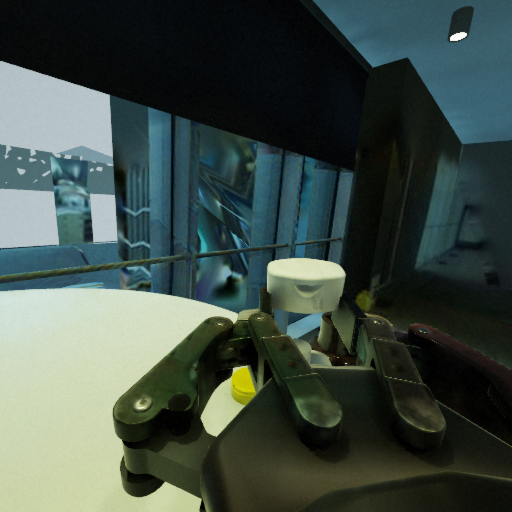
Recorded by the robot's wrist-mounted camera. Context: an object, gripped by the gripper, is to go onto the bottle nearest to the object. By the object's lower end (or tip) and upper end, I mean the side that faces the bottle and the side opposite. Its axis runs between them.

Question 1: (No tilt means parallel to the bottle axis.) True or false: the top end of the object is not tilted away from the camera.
True
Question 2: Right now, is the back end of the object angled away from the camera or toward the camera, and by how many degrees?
Toward the camera, 11 degrees
